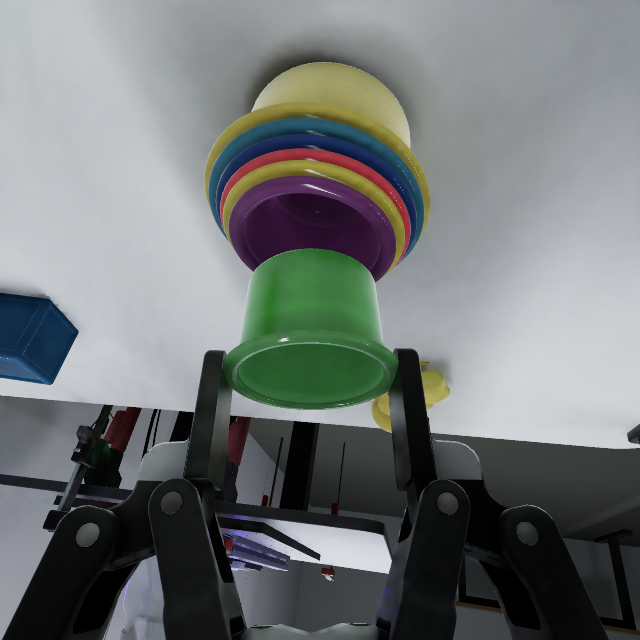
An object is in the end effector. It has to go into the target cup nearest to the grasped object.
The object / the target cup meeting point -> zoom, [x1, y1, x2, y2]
[140, 110, 470, 440]
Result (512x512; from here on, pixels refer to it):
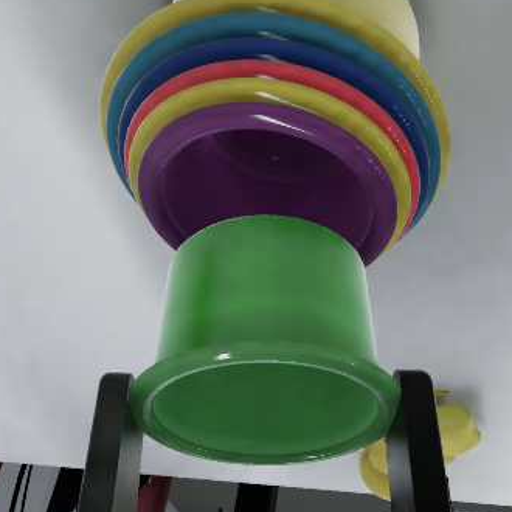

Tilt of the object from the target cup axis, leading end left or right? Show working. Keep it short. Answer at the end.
Leading end at (267, 272)
30 mm back along its center line: (266, 389)
If it were straight, that would be at (245, 388)
The difference has a component of 20.3 px right
At about 4.84 px/mm, that's 20.3 / 4.84 = 4.2 mm
Its back end leans asin(4.2 / 30) = 8° that way, so its leading end points left
=> Left

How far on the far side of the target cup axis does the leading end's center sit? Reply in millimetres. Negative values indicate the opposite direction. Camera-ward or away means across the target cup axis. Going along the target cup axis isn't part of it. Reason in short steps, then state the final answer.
Leading end at (267, 272), target cup at (264, 215)
Gap along the axis ≈ 9.3 mm
Pushed straight in, it lands at (273, 241)
Its miss has a component of 23.4 px to the far side
Scale that way ≈ 2.78 px/mm
Offset = 23.4 / 2.78 = 8.4 mm
=> 8.4

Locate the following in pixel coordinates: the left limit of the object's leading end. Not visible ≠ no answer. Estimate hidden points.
(173, 265)

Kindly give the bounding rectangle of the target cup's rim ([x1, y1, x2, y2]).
[157, 131, 374, 279]

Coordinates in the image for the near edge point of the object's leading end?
(279, 210)

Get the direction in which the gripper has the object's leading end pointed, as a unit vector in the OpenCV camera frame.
[0.00, -0.85, 0.53]

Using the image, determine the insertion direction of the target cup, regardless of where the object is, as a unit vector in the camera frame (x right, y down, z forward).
[0.14, -0.84, 0.53]
